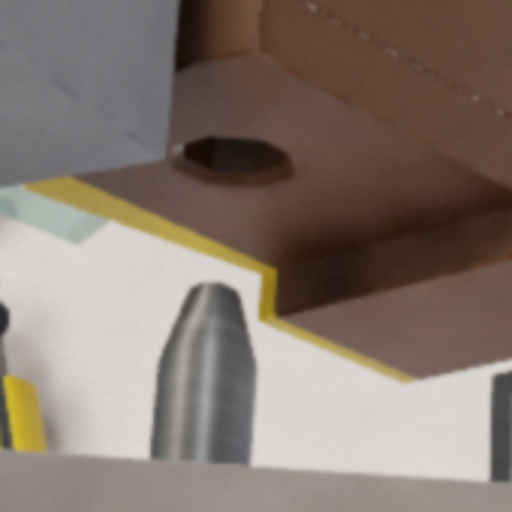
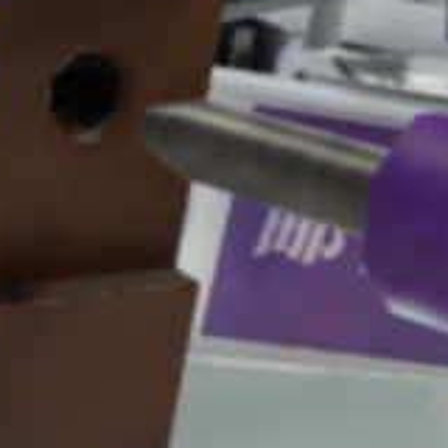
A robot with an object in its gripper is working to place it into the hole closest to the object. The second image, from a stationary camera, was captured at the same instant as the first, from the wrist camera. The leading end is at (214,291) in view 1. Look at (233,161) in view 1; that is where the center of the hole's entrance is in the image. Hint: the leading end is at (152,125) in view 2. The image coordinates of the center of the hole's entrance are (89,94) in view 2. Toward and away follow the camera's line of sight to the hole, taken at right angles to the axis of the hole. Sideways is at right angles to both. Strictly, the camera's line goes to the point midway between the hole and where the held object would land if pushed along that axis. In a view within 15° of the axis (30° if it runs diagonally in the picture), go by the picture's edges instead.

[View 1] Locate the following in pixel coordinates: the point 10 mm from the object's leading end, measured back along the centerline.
(203,419)
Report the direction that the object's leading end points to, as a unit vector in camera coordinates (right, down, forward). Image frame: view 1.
[0.05, -0.83, 0.55]
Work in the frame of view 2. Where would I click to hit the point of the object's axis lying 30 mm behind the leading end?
(426,209)
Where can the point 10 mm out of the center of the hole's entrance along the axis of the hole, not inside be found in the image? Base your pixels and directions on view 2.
(155,130)
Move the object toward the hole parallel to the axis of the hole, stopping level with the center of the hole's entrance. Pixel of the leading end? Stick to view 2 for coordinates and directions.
(85,90)
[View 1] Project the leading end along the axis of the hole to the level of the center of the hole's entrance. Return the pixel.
(223,161)
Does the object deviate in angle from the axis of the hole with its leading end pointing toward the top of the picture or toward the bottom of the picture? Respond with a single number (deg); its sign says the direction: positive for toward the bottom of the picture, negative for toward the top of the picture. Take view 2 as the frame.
7.9
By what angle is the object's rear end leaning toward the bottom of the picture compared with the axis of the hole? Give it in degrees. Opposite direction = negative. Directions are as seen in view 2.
-7.9
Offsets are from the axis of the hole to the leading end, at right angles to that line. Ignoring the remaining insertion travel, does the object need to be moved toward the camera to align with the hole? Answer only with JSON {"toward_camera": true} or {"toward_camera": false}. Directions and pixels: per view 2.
{"toward_camera": false}
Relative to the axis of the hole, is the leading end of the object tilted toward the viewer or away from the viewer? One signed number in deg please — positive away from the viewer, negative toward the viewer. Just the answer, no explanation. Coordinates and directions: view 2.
-2.6
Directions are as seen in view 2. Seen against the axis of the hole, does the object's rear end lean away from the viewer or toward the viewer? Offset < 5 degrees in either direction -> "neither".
neither
